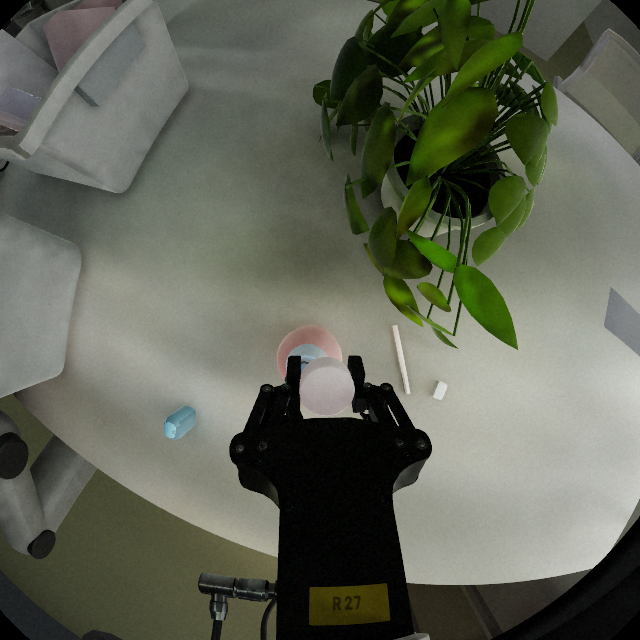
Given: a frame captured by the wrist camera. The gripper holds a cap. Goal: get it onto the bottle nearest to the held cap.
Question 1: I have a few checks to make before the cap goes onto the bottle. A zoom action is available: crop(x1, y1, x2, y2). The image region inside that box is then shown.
crop(230, 330, 390, 490)
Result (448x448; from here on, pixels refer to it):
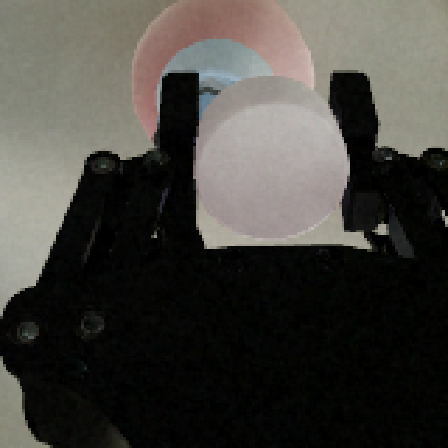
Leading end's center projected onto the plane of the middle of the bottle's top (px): (266, 132)
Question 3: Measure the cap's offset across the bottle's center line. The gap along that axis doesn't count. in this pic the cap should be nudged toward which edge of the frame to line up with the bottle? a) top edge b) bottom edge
b
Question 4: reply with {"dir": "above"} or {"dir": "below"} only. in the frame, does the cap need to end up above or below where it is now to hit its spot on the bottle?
{"dir": "below"}
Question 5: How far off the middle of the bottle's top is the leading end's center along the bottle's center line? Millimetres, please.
Can't tell exactly when looking along the axis: probably 0 to 16 mm. A side view would settle it.
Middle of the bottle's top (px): (207, 140)
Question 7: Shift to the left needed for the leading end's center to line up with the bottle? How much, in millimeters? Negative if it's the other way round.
13.2
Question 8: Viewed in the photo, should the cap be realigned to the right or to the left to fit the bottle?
Left
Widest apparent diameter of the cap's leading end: 144 px
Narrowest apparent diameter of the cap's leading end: 131 px
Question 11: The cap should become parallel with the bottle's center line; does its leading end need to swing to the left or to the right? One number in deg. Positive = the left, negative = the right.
-2
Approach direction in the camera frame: [0.00, 0.00, 1.00]
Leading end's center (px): (267, 143)
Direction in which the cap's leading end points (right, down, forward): [-0.04, -0.18, 0.98]
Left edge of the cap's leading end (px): (195, 143)
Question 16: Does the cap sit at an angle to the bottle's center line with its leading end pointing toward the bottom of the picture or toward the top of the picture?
Up
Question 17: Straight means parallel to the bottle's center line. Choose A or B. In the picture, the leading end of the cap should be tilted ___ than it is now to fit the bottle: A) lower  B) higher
A
